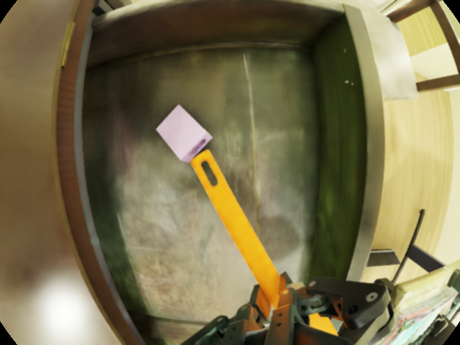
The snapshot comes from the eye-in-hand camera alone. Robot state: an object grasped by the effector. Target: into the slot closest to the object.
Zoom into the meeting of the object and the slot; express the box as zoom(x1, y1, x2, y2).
zoom(170, 120, 290, 240)
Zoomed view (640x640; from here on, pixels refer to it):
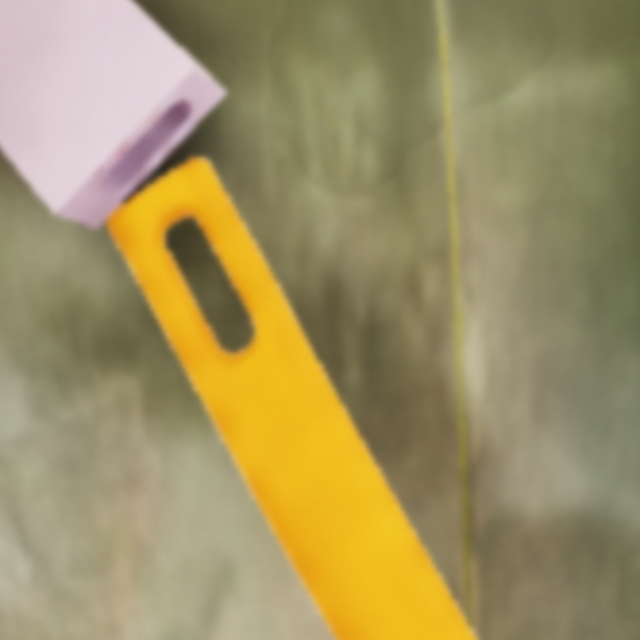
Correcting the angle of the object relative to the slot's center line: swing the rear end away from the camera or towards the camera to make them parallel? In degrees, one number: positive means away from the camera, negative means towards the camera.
-5
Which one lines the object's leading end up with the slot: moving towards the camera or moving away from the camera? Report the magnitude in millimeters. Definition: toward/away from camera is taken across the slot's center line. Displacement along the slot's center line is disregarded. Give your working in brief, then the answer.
Leading end at [152, 186], slot at [146, 146]
Gap along the axis ≈ 7.2 mm
Pushed straight in, it lands at [128, 159]
Its miss has a component of 2.6 px towards the camera
Scale that way ≈ 2.8 px/mm
Offset = 2.6 / 2.8 = 0.9 mm
=> 0.9 mm away
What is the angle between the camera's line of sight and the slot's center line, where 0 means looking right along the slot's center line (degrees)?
60
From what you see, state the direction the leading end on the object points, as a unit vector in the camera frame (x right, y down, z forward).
[-0.49, -0.84, 0.22]
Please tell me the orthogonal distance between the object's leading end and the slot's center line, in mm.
4.0
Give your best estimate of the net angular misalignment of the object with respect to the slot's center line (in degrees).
14
